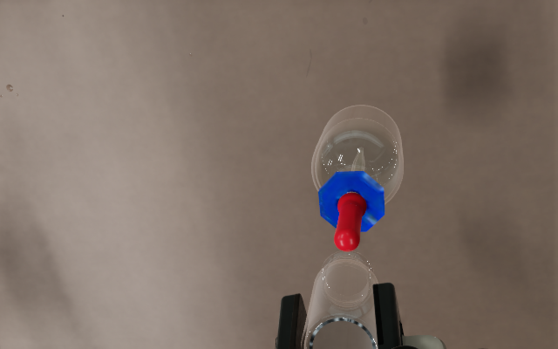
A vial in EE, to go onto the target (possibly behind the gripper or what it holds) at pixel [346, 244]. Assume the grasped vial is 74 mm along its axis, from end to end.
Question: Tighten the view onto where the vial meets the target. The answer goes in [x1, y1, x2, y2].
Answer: [280, 190, 420, 330]
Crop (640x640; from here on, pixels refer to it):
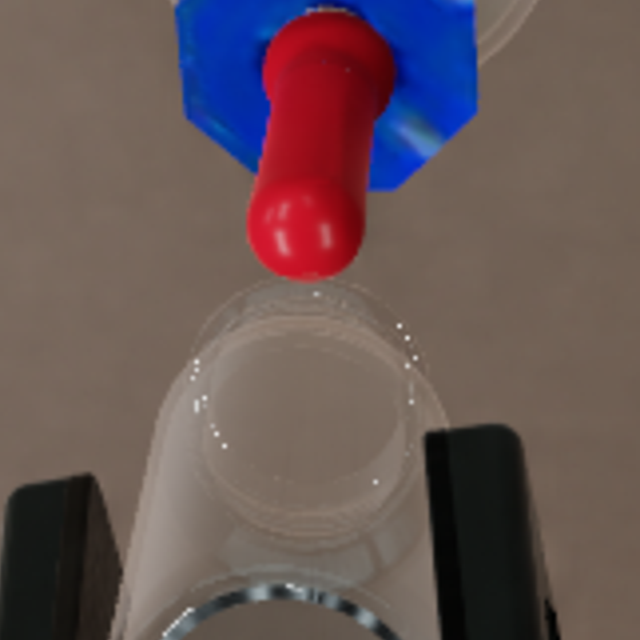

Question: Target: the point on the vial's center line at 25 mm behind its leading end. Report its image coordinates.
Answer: [300, 487]

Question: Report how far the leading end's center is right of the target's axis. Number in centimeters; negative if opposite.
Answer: +0.3

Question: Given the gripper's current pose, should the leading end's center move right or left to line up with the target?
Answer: Left

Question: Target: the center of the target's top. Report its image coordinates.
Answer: [302, 248]

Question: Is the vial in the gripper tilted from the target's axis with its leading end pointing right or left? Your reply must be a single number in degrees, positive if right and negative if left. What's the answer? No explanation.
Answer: -1

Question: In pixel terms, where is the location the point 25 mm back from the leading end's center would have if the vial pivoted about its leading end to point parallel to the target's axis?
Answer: [284, 545]

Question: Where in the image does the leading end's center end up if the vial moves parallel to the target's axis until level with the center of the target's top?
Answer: [329, 234]

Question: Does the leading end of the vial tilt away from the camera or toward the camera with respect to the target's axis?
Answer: Away

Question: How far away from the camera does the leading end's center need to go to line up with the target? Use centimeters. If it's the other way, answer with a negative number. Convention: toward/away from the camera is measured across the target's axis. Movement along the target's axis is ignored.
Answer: +0.2

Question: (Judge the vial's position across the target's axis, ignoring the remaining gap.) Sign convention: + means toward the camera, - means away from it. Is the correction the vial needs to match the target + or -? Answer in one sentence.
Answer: The correction is -.

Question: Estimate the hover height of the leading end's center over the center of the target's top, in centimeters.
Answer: 3.0

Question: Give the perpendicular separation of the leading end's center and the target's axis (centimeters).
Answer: 0.3
